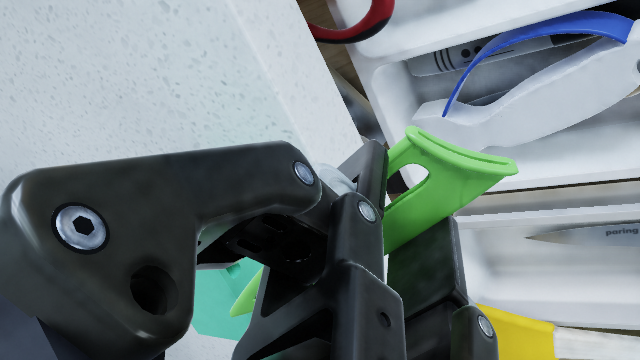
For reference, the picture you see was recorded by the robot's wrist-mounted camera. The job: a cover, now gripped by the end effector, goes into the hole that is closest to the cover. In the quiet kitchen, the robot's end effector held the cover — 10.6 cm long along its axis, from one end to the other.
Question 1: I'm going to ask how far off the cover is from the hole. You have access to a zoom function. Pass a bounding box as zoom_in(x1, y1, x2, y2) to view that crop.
zoom_in(100, 160, 300, 360)
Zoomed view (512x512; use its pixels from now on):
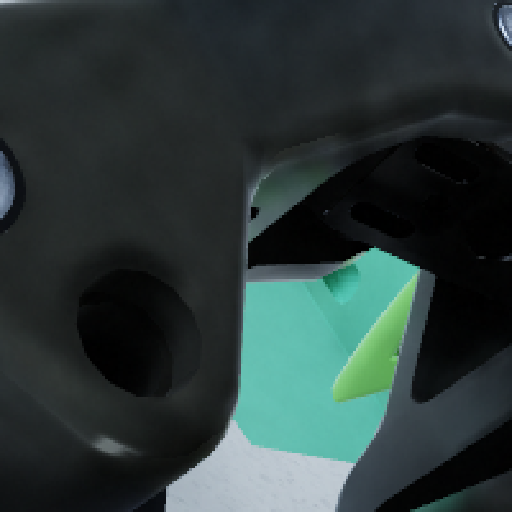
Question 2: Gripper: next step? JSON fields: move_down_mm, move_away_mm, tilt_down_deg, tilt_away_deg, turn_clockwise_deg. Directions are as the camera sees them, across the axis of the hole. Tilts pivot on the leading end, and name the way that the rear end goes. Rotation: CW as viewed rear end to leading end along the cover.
{"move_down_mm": -18.4, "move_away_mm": 5.9, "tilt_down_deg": 30, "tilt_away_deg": 2, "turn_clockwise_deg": 0}
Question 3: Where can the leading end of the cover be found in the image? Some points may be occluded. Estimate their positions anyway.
(339,390)
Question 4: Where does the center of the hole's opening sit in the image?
(329,257)
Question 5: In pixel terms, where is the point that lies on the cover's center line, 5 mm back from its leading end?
(364,374)
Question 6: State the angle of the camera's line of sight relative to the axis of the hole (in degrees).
46°
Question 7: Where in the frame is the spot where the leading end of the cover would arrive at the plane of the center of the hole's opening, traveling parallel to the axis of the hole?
(284,383)
